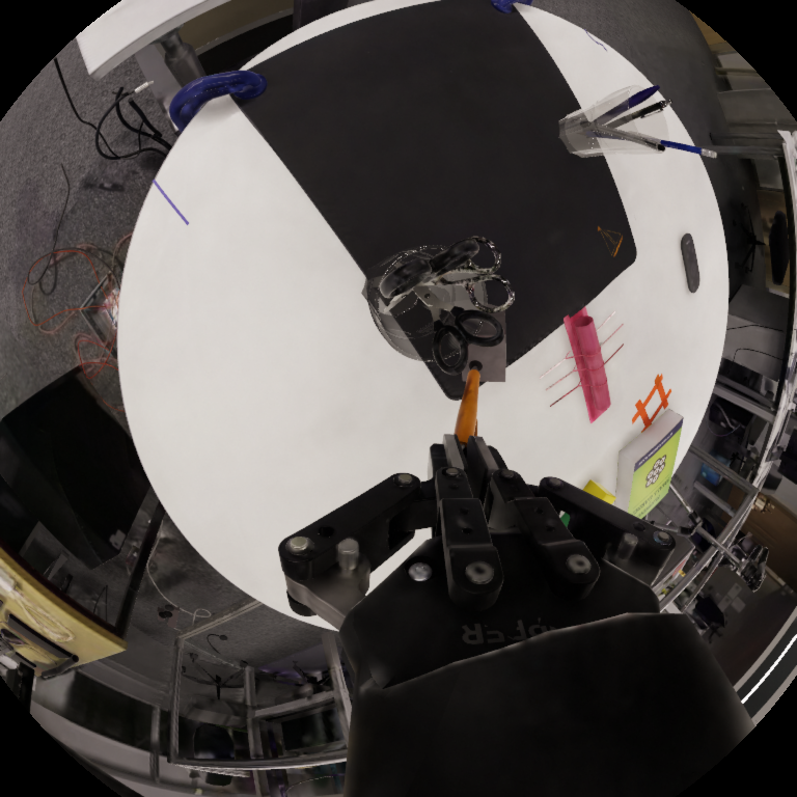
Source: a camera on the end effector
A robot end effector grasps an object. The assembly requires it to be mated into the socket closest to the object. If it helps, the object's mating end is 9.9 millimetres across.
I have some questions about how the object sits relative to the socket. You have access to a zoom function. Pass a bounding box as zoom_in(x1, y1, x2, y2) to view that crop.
zoom_in(430, 320, 540, 430)
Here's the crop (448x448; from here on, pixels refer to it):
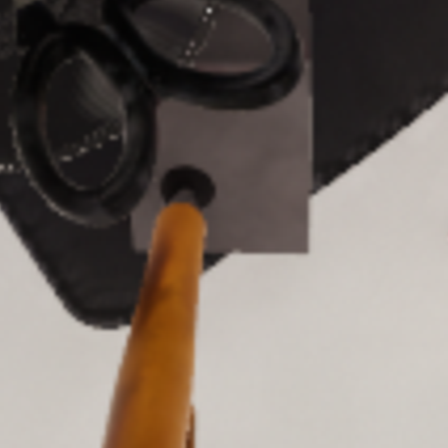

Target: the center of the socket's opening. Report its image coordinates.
[187, 189]

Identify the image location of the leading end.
[185, 193]

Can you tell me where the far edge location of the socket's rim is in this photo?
[184, 211]

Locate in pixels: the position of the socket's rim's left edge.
[159, 185]

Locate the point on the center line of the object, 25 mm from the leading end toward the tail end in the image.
[178, 240]

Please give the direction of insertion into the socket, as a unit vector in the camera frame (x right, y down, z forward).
[0.26, -0.66, 0.71]

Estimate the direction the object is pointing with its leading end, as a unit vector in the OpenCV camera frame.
[0.26, -0.44, 0.86]

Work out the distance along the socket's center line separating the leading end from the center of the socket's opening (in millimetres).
2

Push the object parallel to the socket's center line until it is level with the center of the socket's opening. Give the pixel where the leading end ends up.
[186, 187]

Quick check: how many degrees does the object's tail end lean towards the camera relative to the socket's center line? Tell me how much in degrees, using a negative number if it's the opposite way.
15.3

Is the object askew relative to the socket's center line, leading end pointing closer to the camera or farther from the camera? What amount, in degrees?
15.3° farther
